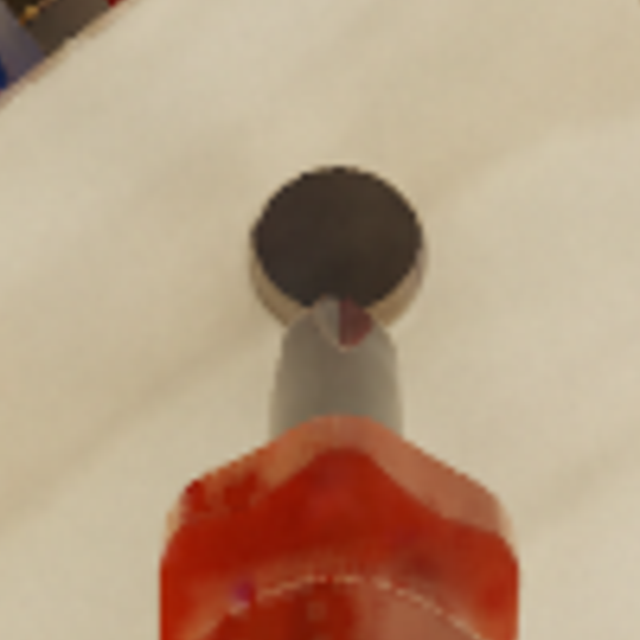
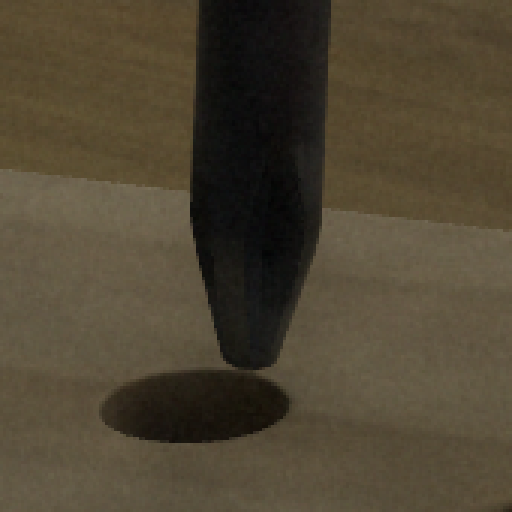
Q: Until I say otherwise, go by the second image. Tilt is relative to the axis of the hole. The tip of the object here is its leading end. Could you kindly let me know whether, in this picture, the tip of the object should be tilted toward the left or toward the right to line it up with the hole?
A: The tip should be tilted toward the right.
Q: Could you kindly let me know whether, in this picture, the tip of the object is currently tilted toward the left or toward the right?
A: The tip is tilted toward the left.
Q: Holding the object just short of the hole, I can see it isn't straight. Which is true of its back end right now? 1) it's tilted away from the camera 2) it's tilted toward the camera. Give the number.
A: 1
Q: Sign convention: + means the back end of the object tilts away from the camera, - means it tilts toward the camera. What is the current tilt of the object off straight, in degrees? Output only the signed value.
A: +2
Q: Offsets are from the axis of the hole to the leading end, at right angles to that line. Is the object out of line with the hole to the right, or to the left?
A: right
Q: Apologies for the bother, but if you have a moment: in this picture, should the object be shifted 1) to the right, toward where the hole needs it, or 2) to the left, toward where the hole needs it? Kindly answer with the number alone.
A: 2
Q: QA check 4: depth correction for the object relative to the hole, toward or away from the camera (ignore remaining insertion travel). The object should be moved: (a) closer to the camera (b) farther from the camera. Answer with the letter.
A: a
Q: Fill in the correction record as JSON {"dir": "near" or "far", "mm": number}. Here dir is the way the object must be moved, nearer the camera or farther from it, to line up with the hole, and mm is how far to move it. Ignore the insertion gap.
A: {"dir": "near", "mm": 2.0}
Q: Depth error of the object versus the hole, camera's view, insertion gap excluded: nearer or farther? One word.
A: farther
